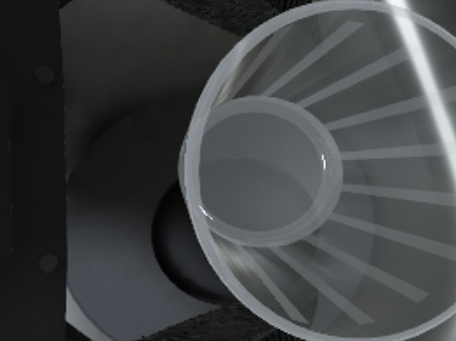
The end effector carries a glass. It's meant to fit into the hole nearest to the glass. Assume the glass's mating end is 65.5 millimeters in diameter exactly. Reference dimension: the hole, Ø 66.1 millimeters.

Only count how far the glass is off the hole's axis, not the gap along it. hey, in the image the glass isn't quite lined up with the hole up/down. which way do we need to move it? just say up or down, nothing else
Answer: down
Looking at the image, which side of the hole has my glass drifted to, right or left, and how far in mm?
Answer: Right, 8 mm
